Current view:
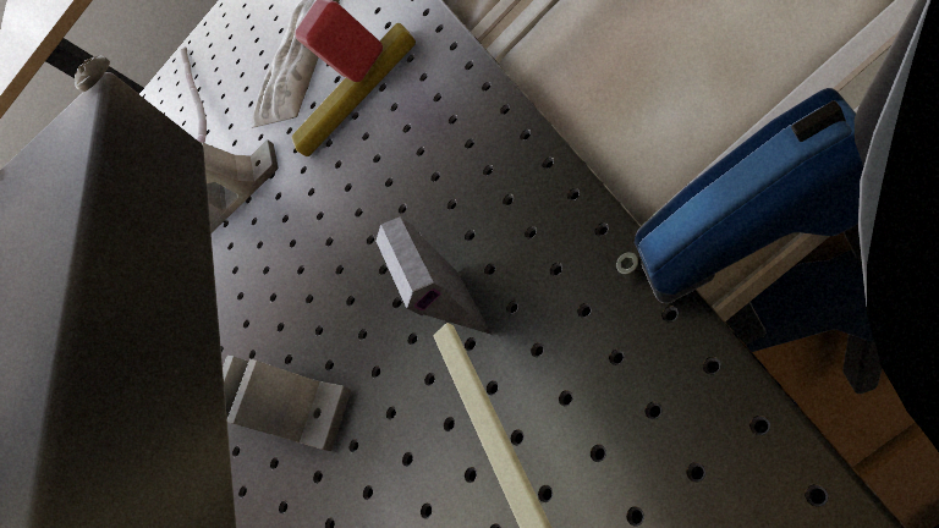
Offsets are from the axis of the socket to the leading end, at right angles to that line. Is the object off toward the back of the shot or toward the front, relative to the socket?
Toward the front
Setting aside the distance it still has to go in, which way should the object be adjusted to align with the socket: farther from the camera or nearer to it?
Farther
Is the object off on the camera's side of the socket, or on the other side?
the camera's side
